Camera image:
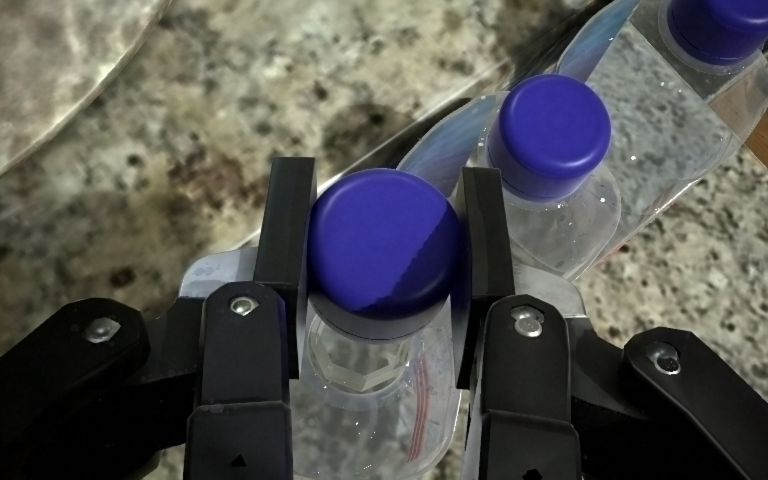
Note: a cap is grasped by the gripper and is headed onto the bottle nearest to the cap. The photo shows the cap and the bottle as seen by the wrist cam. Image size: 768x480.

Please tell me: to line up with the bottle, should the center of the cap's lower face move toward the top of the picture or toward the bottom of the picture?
down

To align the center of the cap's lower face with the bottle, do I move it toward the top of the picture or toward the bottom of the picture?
down

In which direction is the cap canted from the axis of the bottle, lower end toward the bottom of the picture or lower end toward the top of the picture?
down

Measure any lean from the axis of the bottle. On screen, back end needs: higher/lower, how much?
Lower, 3.9°

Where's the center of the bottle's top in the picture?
(363, 329)

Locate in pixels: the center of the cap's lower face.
(377, 273)

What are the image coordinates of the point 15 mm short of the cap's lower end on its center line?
(382, 246)

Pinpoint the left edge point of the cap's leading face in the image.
(303, 272)

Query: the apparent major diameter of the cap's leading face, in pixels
147

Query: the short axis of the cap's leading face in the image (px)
138

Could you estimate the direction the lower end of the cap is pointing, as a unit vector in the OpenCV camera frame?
[-0.08, 0.37, 0.93]

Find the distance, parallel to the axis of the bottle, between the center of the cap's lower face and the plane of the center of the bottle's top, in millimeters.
Hard to tell from nearly end-on: about 19 to 39 mm. A side view would help.

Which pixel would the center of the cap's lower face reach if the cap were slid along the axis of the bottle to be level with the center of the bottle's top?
(367, 305)
